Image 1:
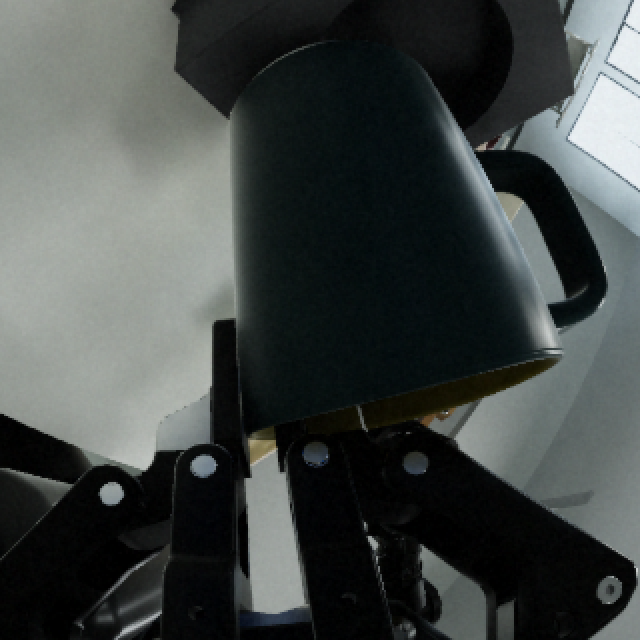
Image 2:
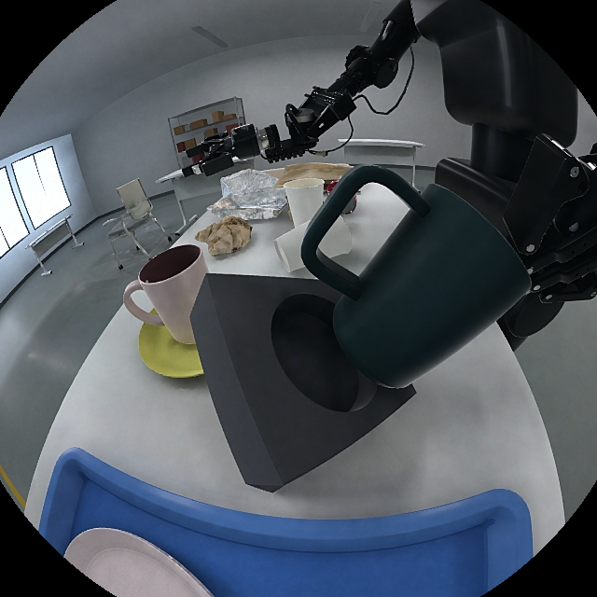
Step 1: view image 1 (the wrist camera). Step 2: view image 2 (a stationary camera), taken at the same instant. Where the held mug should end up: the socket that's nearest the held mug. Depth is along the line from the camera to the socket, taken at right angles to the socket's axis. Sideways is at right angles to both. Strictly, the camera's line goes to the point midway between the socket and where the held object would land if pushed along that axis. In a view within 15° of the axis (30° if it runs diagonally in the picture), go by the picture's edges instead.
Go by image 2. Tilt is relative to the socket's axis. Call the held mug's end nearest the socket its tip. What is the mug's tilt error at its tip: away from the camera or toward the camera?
The tip is off by 4° toward the camera.
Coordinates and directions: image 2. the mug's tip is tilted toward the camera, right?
yes
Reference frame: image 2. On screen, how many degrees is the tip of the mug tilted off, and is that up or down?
4°, down
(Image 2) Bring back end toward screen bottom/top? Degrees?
Toward screen bottom, 4°
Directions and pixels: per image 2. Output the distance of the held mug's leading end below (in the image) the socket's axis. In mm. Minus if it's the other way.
14.1
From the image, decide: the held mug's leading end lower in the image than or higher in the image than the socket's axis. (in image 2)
Lower
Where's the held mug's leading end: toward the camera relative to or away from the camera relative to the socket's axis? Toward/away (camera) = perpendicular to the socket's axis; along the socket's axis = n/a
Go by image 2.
Away
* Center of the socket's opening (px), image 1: [417, 75]
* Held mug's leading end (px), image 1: [331, 118]
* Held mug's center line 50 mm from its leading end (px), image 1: [366, 239]
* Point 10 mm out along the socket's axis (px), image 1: [427, 91]
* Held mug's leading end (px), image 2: [372, 344]
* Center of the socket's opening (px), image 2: [331, 347]
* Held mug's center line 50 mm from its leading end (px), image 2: [425, 294]
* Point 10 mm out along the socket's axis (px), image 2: [342, 338]
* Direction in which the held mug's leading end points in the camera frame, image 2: [-0.52, 0.67, 0.53]
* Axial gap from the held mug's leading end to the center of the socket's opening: 4.5 mm
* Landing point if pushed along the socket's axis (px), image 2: [368, 347]
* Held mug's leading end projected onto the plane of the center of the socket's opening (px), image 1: [329, 110]
